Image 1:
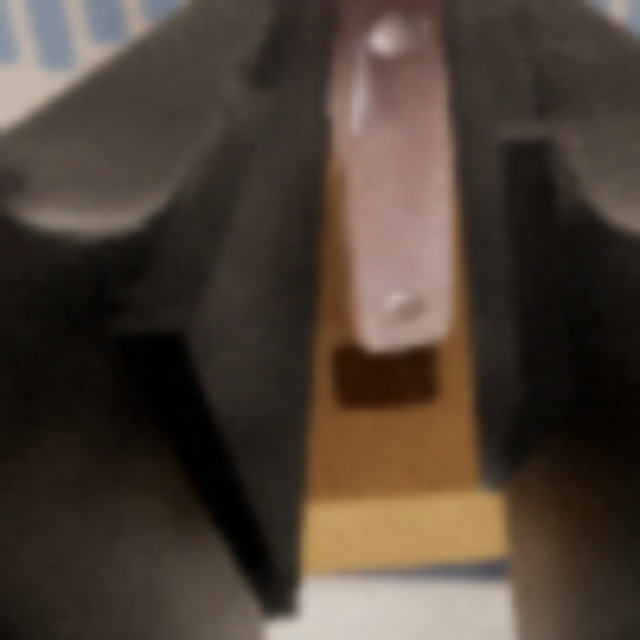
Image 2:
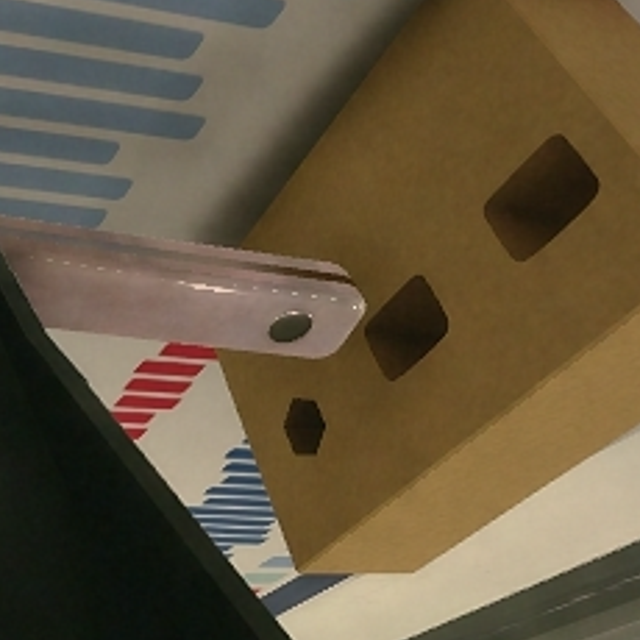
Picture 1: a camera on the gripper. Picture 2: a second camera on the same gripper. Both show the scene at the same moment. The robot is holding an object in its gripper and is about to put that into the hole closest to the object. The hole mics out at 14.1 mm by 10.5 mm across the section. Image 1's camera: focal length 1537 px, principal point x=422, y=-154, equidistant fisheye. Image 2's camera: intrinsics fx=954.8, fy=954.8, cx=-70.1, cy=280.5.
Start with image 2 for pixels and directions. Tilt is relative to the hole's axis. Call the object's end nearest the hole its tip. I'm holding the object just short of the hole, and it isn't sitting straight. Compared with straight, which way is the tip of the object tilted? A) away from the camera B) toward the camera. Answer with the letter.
B

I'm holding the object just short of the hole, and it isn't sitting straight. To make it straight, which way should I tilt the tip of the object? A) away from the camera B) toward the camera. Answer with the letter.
A

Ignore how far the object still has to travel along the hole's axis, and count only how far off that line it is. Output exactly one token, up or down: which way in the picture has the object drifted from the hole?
up

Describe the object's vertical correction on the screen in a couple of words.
Move it down

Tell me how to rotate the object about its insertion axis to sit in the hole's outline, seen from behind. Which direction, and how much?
Clockwise, 8 degrees

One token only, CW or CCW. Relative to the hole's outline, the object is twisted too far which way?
CCW

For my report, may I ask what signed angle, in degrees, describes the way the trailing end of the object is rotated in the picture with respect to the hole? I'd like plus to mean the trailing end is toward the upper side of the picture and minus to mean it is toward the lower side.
+2°

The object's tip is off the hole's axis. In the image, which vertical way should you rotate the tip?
Up

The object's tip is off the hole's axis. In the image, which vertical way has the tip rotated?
Down

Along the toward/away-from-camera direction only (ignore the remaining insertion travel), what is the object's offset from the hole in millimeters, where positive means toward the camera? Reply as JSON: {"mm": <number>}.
{"mm": 1.4}

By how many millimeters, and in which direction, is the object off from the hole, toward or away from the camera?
1.4 mm toward the camera

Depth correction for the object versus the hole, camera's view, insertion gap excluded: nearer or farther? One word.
farther
